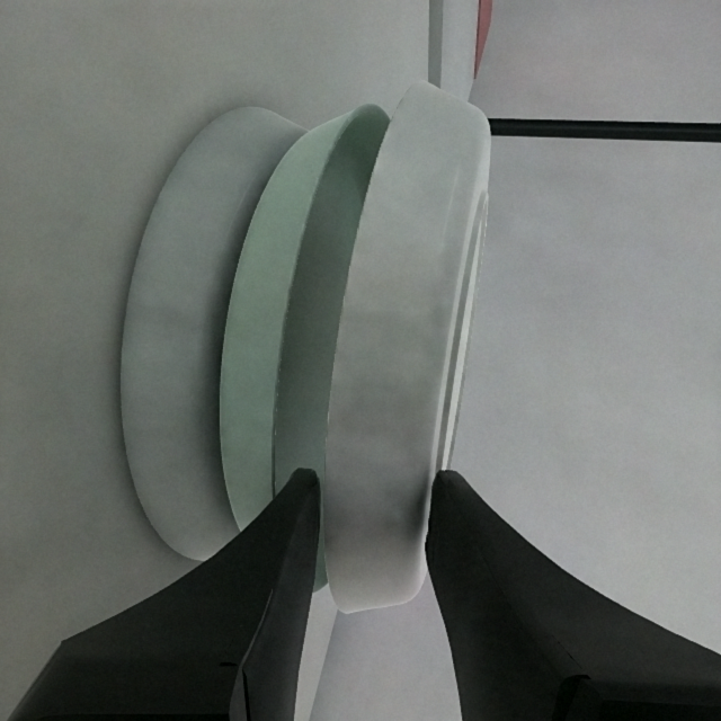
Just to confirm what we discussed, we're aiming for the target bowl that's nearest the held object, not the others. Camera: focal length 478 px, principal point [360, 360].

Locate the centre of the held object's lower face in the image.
[403, 353]
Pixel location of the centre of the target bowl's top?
[367, 354]
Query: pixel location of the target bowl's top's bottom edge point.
[337, 571]
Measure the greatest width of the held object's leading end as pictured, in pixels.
535 px
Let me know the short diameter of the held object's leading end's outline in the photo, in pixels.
94 px
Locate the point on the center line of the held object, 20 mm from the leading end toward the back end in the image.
[455, 361]
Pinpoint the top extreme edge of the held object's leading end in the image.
[439, 117]
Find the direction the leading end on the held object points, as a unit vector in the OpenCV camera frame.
[-0.96, -0.15, 0.24]
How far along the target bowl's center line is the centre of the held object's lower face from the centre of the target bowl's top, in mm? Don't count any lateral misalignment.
16.7 mm
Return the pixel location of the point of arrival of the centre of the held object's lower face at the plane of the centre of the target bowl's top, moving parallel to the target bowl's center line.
[362, 348]
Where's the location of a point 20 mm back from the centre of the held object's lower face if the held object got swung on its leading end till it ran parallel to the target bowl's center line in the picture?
[455, 360]
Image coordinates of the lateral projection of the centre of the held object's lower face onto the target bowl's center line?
[406, 359]
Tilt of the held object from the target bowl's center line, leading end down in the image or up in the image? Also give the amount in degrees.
up, 1°
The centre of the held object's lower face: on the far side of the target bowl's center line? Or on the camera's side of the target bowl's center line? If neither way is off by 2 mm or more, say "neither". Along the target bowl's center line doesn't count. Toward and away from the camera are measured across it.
camera's side
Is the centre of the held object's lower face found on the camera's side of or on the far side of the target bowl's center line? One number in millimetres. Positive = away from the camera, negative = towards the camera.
-9.3
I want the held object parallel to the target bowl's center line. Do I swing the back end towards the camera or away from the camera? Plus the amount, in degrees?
away, 1°
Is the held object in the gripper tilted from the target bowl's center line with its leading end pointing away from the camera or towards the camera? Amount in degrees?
away, 1°
